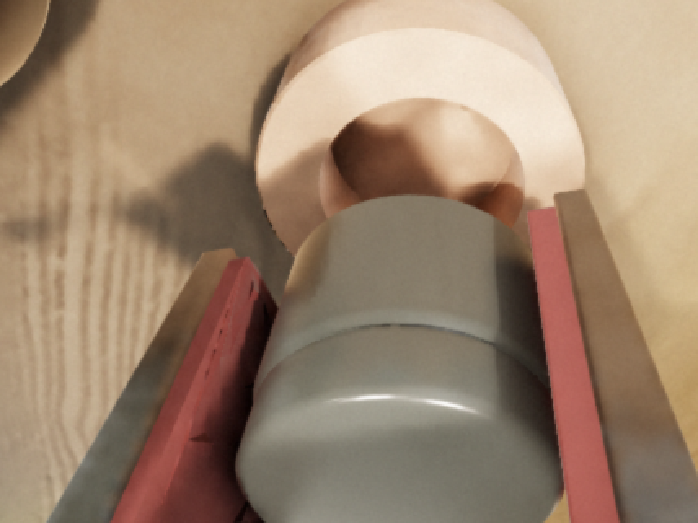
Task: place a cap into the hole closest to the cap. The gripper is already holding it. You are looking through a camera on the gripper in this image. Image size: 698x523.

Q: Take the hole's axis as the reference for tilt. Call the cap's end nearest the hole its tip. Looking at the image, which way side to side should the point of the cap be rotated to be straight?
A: Left

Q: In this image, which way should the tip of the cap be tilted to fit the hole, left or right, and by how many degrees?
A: Left, 3 degrees

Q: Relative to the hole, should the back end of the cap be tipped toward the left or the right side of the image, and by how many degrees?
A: Toward the right side, 3 degrees

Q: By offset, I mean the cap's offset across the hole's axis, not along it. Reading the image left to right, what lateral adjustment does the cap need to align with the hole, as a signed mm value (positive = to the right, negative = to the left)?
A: +0.8 mm

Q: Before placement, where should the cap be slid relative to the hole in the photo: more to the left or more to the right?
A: It should be slid more to the right.

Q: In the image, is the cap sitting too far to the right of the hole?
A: No

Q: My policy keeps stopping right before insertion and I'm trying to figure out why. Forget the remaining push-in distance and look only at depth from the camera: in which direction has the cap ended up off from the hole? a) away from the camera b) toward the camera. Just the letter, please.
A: b

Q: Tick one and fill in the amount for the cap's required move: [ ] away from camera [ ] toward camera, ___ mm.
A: Away from camera, 3.9 mm

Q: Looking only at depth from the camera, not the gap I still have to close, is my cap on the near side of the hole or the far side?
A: It's on the near side.
